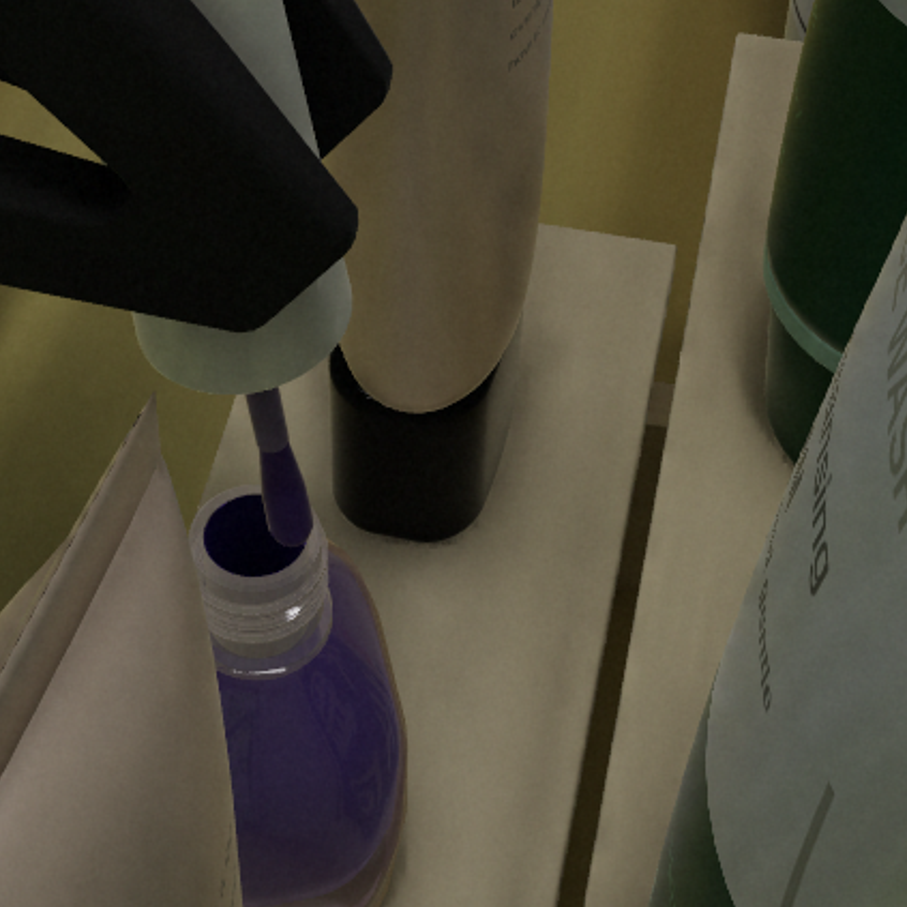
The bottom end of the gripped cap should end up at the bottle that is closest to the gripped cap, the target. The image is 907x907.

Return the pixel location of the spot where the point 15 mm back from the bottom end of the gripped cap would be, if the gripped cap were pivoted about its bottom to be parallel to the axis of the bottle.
(289, 424)
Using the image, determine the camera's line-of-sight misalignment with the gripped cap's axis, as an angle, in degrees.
40
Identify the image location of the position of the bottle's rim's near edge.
(256, 575)
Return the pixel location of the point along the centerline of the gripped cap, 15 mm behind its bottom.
(268, 420)
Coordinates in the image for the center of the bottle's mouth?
(255, 534)
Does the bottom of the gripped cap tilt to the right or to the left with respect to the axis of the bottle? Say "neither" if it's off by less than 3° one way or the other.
Right
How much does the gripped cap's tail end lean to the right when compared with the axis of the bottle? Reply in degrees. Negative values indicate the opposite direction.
-7
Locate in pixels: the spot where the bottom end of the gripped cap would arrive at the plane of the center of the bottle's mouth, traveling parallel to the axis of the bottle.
(294, 575)
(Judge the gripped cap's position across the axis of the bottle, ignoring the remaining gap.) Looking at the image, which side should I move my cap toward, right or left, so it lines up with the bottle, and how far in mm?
Left, 3 mm
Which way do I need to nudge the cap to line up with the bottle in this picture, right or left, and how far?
Left, 3 mm
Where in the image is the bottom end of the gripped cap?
(293, 534)
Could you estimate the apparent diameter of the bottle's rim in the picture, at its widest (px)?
101
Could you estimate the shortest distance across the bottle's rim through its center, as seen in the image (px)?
80
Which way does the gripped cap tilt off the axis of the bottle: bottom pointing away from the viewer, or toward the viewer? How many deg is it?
2° toward
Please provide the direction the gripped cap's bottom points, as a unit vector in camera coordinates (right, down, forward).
[0.09, 0.73, 0.67]
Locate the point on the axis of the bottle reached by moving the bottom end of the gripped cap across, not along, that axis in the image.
(253, 493)
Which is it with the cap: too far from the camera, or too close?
Too close to the camera, 5 mm.
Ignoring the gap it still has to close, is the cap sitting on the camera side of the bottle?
Yes
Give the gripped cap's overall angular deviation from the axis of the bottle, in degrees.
7
